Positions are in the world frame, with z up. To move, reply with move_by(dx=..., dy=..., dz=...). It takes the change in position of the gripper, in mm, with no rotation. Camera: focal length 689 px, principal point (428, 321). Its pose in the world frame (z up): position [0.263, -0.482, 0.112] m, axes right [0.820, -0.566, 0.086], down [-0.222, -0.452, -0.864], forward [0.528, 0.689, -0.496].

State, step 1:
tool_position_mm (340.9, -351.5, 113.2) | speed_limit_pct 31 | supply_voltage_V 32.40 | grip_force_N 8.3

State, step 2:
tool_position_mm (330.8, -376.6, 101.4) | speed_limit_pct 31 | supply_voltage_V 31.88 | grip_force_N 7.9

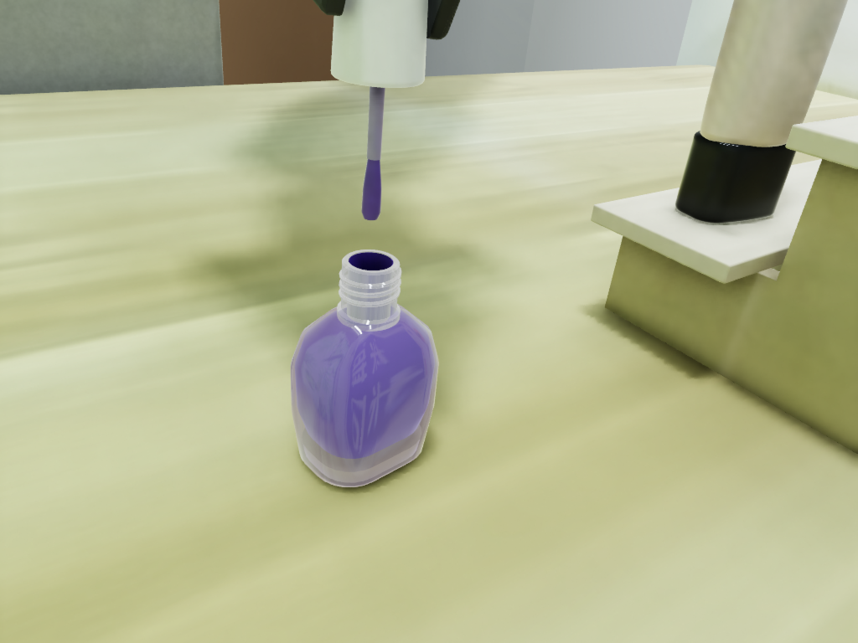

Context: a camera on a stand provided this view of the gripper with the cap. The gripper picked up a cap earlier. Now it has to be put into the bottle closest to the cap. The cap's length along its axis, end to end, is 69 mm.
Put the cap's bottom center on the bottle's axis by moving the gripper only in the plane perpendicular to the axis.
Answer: move_by(dx=-1.1, dy=-2.8, dz=0.0)
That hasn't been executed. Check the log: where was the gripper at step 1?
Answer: (340.9, -351.5, 113.2)
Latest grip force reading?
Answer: 7.9 N
